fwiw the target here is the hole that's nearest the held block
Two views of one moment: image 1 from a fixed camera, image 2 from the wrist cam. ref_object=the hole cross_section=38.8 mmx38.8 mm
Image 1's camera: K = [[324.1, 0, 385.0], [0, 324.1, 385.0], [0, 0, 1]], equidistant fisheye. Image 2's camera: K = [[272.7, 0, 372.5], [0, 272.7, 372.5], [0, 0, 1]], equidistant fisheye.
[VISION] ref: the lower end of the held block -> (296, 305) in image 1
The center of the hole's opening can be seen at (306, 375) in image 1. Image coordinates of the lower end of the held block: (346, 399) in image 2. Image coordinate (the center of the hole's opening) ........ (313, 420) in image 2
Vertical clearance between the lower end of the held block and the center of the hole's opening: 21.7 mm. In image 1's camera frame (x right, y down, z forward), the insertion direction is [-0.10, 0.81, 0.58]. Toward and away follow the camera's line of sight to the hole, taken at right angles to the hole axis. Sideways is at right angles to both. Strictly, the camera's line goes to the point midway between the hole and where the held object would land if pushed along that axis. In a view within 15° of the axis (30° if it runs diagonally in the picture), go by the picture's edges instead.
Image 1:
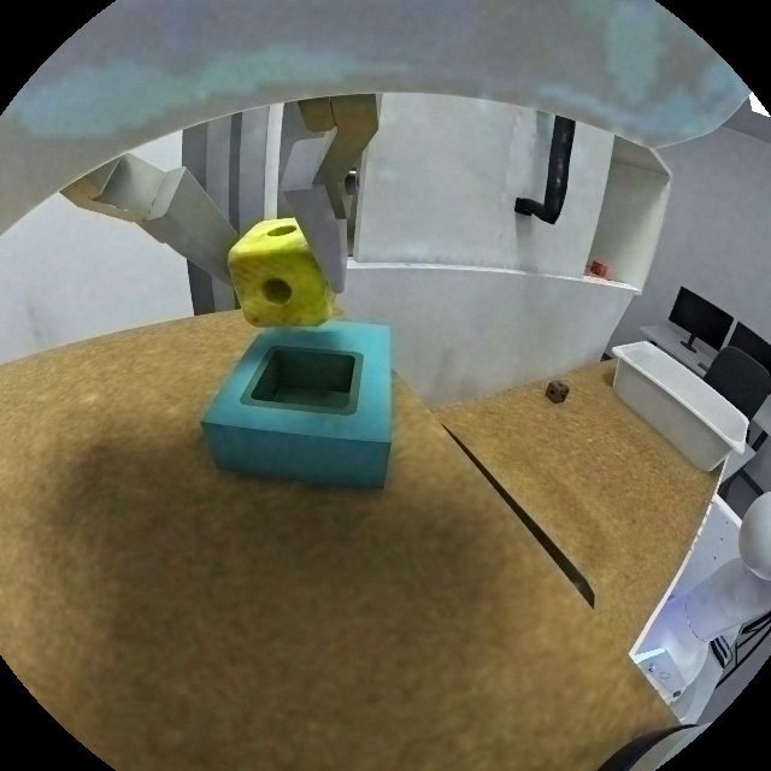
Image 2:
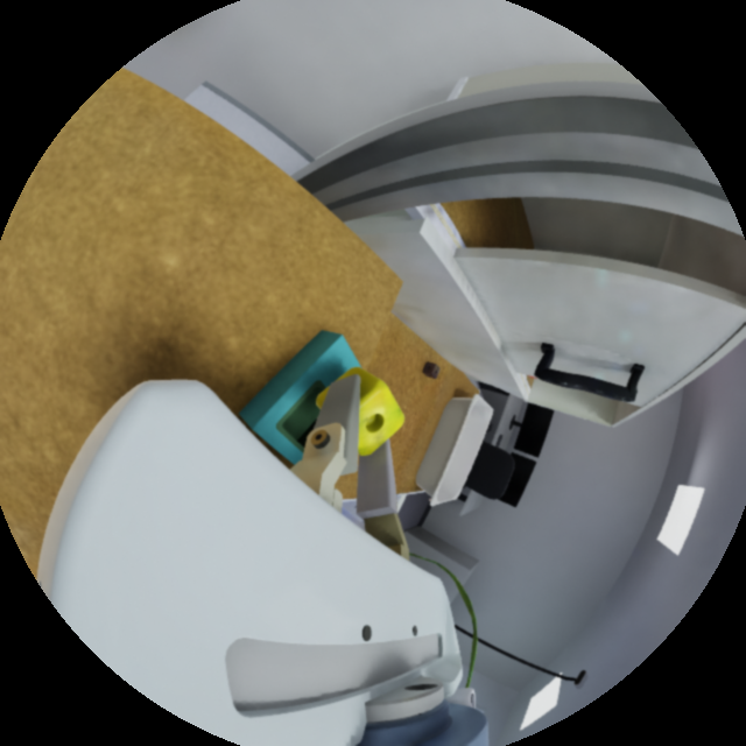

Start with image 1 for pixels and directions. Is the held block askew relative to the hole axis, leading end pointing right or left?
right
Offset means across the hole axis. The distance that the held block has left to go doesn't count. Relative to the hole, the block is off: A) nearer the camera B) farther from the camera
B
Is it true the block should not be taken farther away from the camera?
Yes
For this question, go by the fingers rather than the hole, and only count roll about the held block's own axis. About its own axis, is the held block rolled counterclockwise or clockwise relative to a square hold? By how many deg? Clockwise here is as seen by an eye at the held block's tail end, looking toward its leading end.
counterclockwise, 2 degrees
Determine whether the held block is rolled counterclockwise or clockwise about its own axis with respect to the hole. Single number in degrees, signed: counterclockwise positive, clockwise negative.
-1
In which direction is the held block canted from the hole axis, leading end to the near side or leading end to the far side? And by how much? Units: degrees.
far side, 10 degrees
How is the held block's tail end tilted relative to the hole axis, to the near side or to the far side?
near side
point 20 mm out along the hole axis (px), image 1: (305, 333)
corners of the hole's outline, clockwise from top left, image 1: (276, 349), (355, 355), (347, 409), (248, 399)
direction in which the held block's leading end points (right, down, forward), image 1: [0.01, 0.68, 0.74]
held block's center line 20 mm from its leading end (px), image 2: (361, 411)
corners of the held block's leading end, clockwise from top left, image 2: (312, 398), (354, 363), (377, 400), (340, 432)
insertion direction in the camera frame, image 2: [-0.70, -0.24, 0.67]
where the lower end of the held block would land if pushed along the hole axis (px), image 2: (328, 390)
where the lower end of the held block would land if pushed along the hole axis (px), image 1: (297, 347)
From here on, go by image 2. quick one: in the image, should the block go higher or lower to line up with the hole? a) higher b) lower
b
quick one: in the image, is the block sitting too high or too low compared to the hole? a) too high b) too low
a
